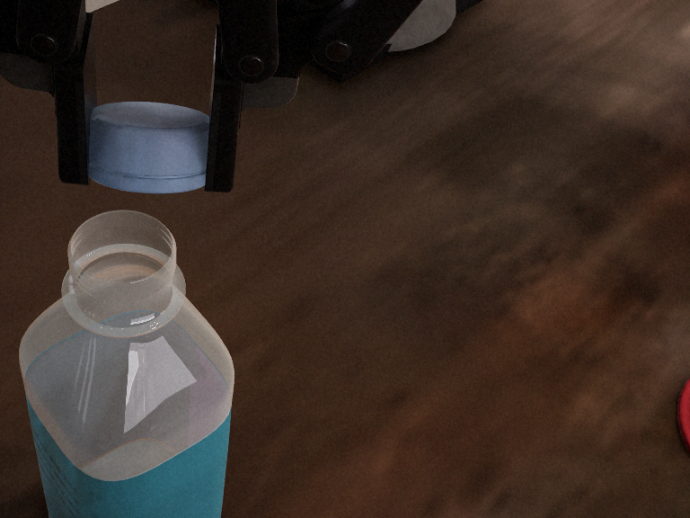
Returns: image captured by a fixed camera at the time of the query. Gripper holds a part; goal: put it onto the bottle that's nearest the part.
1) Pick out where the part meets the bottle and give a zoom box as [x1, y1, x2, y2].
[10, 30, 270, 290]
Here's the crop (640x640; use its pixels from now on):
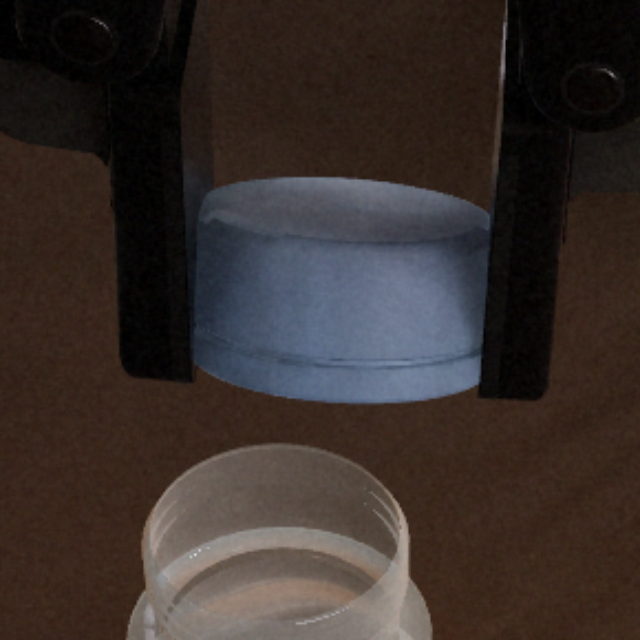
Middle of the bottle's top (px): [276, 533]
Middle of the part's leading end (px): [342, 358]
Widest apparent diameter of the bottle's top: 266 px
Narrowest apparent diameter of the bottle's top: 188 px
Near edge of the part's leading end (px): [350, 405]
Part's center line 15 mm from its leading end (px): [348, 215]
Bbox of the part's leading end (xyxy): [186, 316, 493, 405]
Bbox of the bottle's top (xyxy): [141, 442, 408, 631]
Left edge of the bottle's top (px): [141, 536]
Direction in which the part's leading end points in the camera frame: [-0.11, 0.93, 0.36]
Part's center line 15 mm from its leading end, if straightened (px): [341, 244]
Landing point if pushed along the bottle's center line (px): [344, 453]
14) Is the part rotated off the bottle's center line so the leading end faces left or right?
Left
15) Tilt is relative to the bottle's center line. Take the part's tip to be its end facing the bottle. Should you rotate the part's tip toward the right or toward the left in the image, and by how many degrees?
Toward the right, 3°
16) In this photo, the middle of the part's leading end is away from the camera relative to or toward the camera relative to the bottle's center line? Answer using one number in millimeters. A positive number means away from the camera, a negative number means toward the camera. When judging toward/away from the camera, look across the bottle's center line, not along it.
+11.5
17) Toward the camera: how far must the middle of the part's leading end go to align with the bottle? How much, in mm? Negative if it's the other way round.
+11.5
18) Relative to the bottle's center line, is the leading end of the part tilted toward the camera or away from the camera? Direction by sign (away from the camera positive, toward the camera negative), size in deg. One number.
-25
